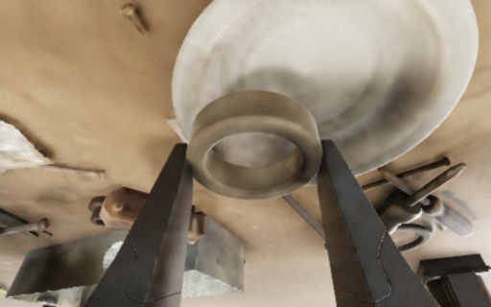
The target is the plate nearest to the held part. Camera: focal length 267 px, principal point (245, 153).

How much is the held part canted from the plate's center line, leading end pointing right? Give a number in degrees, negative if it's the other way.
1
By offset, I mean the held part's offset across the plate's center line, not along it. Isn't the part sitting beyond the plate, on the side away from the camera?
Yes
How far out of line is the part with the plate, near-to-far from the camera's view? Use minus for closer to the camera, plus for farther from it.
+5.0 mm
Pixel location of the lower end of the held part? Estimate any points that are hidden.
(253, 139)
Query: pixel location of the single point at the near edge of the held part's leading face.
(240, 89)
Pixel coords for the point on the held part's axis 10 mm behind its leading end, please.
(253, 159)
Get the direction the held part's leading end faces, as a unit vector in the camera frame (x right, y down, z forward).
[0.00, -0.77, 0.63]
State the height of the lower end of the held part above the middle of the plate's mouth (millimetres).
3.9 mm
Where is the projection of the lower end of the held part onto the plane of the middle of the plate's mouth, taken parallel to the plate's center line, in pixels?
(253, 132)
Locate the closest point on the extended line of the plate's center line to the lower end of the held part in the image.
(314, 121)
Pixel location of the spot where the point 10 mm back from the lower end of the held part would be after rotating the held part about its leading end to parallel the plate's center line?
(254, 159)
